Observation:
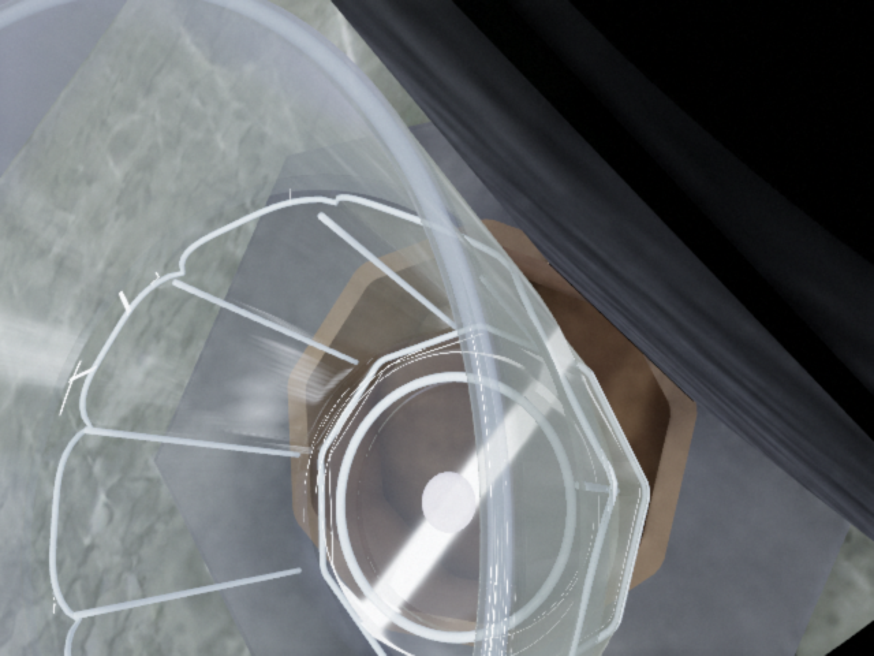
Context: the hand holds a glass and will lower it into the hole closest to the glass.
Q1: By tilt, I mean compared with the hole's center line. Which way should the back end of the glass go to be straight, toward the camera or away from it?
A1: Toward the camera, by 6°.
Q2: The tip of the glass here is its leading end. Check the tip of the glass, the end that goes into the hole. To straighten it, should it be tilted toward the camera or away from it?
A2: Away from it
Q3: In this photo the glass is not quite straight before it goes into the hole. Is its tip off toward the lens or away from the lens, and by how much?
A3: Toward the lens, 6°
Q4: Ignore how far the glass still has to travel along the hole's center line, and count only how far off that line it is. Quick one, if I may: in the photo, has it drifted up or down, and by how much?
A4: Down, 13.0 mm
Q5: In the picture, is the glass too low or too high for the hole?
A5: It's too low in the picture.
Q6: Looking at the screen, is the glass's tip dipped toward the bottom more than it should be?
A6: Yes
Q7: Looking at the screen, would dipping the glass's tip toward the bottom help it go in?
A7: No
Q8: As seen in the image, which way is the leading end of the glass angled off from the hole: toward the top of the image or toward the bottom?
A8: bottom
